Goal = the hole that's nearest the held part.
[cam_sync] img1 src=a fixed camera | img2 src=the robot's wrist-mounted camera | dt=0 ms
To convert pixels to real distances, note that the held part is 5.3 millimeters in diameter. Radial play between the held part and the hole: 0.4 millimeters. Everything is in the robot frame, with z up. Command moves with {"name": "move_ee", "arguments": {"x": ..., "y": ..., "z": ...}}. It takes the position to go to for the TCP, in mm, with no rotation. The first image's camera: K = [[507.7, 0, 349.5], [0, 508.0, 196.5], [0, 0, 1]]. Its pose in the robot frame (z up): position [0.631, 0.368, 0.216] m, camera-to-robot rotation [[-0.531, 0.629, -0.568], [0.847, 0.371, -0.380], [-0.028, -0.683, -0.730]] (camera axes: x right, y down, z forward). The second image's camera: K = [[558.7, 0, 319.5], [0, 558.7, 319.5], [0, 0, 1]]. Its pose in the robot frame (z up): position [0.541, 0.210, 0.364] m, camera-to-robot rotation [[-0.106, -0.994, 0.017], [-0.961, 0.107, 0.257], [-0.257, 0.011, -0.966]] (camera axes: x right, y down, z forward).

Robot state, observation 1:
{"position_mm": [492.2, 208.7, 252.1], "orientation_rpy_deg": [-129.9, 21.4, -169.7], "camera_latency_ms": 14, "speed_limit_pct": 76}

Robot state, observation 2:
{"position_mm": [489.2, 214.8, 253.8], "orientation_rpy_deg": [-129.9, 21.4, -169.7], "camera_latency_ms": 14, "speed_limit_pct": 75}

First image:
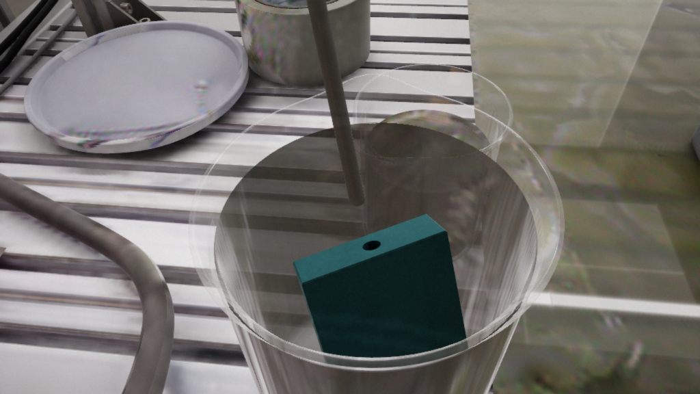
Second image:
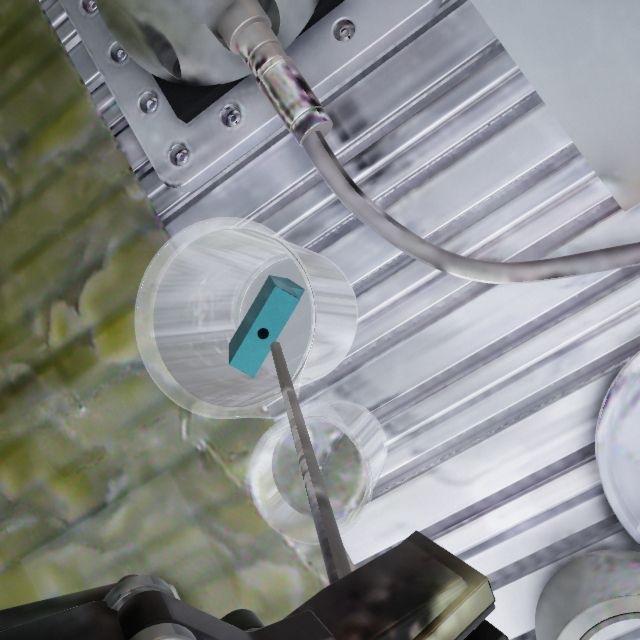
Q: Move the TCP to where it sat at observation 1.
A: {"name": "move_ee", "arguments": {"x": 492.2, "y": 208.7, "z": 252.1}}
